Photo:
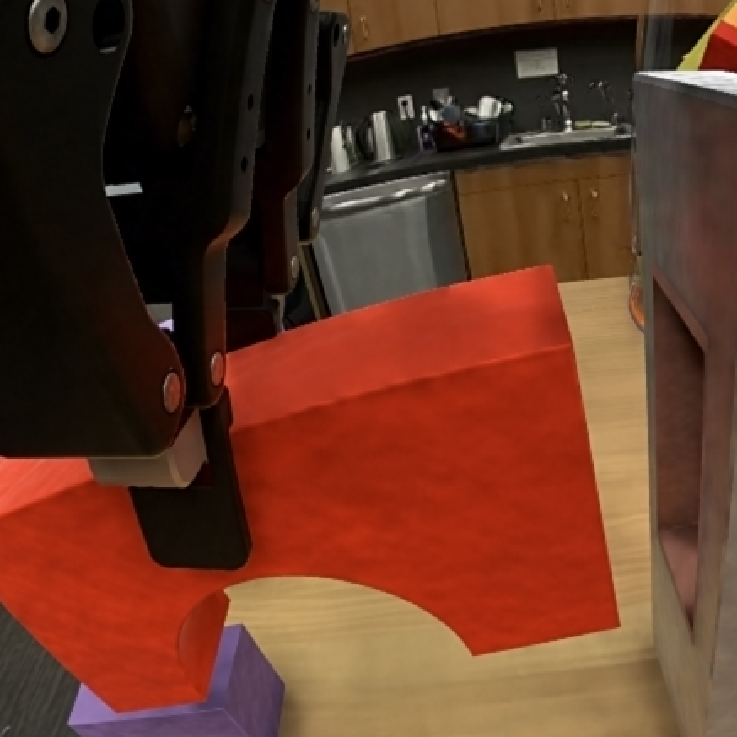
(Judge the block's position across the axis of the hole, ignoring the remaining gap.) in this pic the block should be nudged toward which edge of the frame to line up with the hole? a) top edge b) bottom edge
b
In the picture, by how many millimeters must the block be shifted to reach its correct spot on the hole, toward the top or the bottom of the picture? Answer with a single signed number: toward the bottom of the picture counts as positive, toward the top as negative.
+4.5 mm
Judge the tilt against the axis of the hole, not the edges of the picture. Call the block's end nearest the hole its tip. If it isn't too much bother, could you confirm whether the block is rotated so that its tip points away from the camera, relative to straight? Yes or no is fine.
No
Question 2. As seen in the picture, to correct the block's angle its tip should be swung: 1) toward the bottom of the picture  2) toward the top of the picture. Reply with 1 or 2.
1
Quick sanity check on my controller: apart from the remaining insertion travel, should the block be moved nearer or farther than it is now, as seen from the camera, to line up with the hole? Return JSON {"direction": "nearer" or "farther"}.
{"direction": "farther"}
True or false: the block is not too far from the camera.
True
